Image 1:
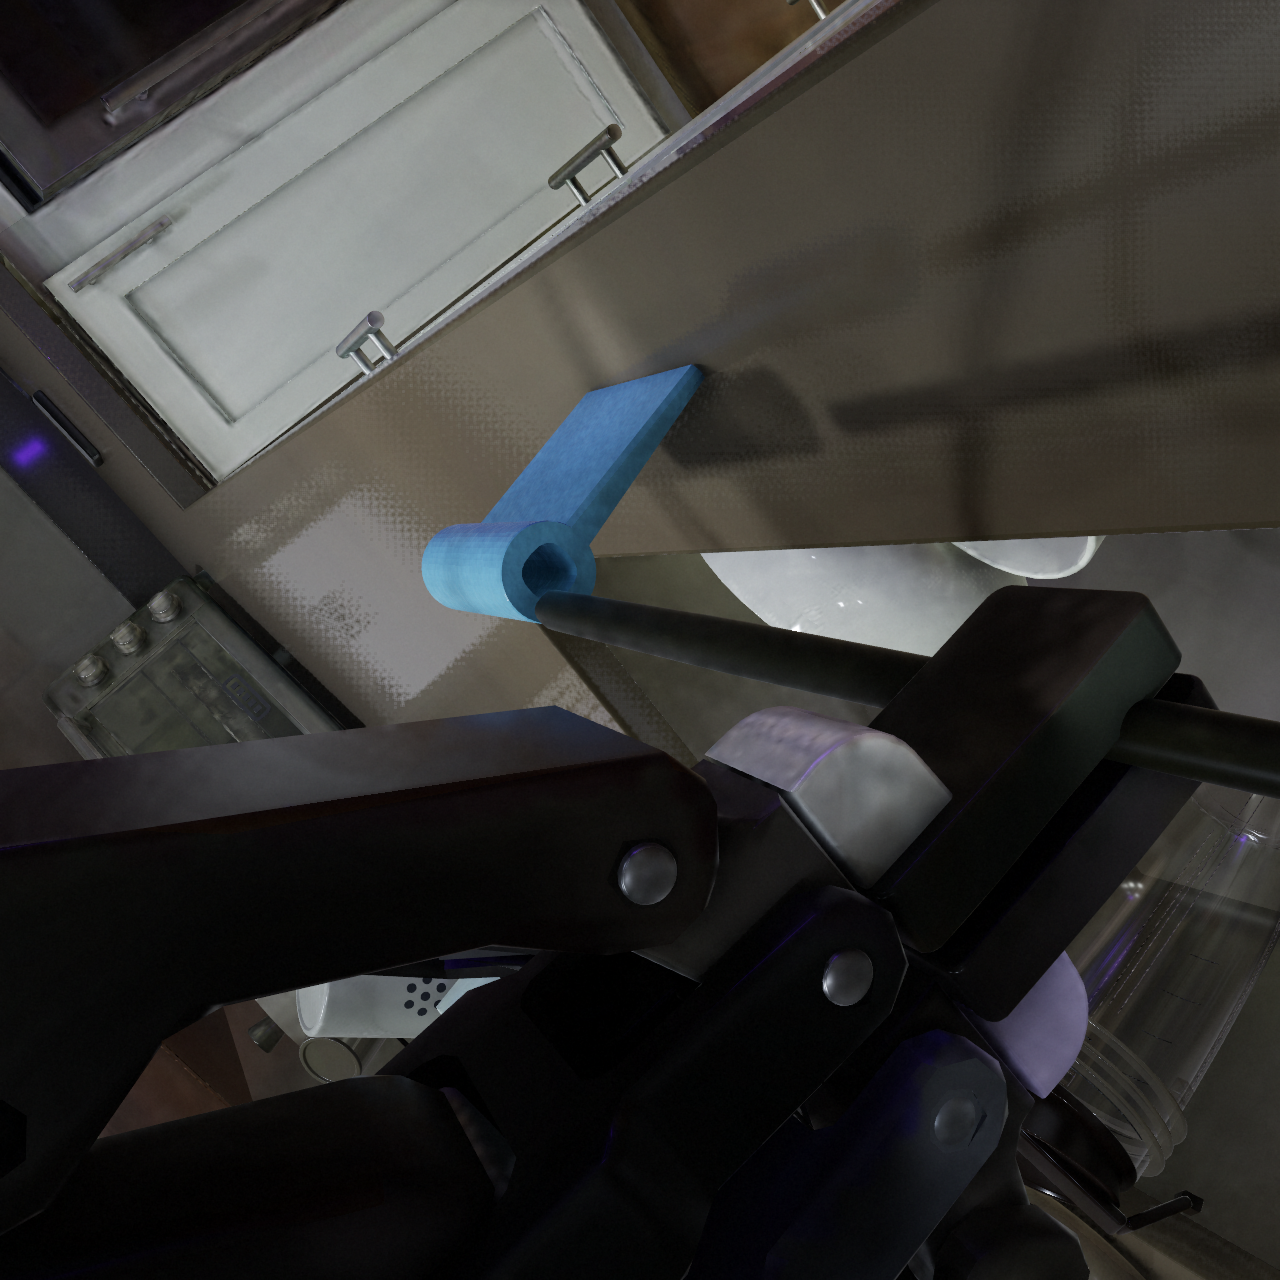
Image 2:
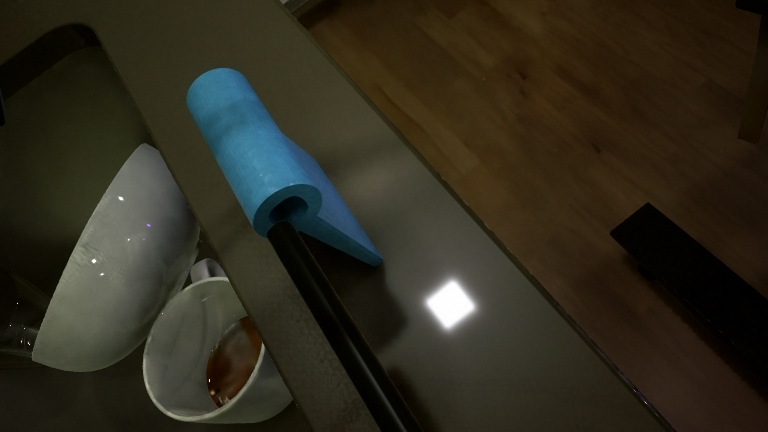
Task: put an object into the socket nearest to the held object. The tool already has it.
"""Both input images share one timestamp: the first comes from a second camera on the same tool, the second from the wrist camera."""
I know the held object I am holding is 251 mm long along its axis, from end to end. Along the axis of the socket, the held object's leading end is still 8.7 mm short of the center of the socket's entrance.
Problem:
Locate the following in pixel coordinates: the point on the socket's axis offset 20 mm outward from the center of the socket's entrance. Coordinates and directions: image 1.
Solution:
[586, 574]
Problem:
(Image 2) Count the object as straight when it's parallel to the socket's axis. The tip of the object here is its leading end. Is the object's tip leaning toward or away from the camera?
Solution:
It's leaning away from the camera.
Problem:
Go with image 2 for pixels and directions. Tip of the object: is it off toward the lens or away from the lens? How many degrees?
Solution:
Away from the lens, 3°
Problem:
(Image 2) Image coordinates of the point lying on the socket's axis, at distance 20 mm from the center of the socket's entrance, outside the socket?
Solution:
[317, 260]
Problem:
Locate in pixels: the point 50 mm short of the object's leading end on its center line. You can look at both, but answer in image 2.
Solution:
[362, 366]
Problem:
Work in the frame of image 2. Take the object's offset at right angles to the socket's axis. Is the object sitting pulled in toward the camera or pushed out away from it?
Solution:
Pulled in toward the camera, 6.6 mm.
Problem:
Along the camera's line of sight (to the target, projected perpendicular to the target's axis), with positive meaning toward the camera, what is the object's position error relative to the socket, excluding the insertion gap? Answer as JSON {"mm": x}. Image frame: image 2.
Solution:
{"mm": 6.6}
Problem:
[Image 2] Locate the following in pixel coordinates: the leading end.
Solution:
[278, 229]
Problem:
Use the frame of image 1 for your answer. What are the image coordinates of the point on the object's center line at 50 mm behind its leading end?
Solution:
[642, 628]
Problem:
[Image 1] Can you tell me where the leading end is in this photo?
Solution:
[551, 609]
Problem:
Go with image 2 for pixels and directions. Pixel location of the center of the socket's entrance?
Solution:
[288, 212]
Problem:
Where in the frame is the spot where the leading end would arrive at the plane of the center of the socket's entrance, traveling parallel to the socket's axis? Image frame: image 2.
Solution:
[267, 208]
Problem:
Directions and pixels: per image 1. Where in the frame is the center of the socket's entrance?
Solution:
[549, 572]
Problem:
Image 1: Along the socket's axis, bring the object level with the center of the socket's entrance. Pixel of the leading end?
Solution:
[536, 607]
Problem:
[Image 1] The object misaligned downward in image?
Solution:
Yes
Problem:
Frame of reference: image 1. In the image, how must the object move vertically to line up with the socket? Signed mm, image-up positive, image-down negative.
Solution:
+7.9 mm
